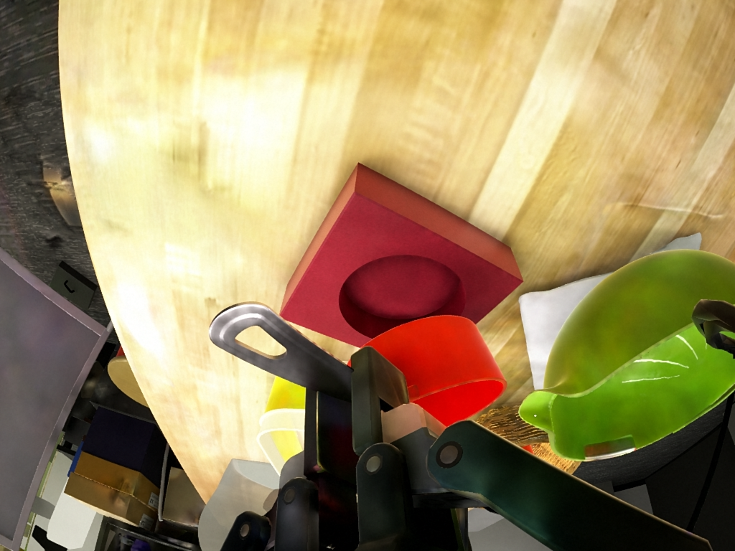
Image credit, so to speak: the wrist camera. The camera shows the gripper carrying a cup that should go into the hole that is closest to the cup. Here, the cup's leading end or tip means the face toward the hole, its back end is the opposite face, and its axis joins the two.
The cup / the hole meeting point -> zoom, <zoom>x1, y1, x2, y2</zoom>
<zoom>270, 200, 510, 440</zoom>
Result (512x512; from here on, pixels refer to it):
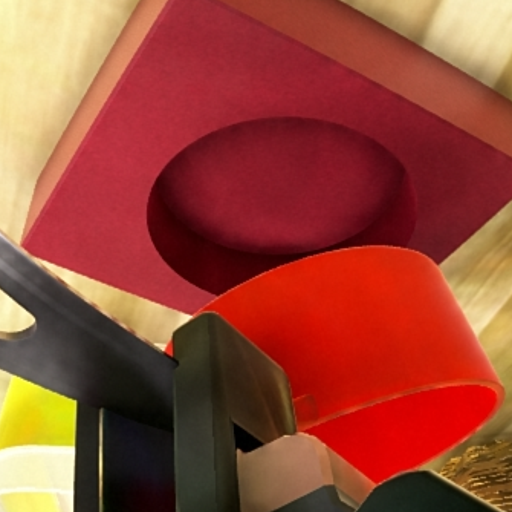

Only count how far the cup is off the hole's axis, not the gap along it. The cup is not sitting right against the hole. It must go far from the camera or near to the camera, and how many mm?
Far from the camera, by 1.2 mm.

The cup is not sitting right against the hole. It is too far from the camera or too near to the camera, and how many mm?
Too near to the camera, by 1.2 mm.

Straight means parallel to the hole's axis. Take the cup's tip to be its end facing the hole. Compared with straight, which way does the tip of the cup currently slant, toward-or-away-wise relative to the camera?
Toward the camera

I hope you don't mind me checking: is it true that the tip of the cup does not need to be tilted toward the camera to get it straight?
Yes

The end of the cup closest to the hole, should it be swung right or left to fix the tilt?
It should be swung right.

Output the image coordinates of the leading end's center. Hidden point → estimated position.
(302, 330)

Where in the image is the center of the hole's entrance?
(282, 223)

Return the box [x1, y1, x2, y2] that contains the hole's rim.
[146, 116, 417, 305]

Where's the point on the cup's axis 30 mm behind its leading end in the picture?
(345, 444)

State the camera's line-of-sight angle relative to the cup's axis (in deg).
66 degrees

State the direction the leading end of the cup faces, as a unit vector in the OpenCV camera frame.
[-0.26, -0.75, 0.61]

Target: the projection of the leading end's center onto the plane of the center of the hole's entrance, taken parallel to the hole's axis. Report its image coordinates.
(296, 219)

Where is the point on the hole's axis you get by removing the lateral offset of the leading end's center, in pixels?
(286, 333)
